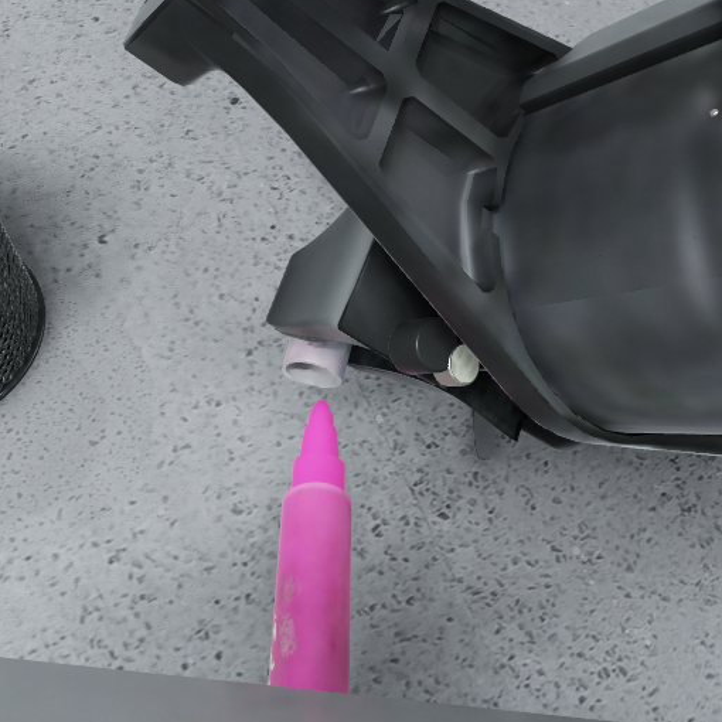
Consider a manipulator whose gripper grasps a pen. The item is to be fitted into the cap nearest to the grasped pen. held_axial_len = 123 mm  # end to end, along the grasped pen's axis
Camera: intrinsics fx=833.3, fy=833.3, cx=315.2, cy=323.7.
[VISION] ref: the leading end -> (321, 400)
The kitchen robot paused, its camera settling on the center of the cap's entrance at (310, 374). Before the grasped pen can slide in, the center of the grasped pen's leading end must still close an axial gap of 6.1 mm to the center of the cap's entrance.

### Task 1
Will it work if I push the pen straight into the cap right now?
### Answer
Not yet. Tilt the pen's back end 10° left and 13° away from the camera, pivoting on its leading end. Shift the pen 4.1 mm left. Then push it straight in.
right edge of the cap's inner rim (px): (336, 381)
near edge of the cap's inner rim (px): (313, 364)
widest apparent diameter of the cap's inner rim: 52 px
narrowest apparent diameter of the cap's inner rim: 20 px
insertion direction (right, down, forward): [0.24, -0.87, 0.44]
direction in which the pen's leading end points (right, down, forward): [0.04, -0.78, 0.62]
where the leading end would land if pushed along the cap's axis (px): (327, 377)
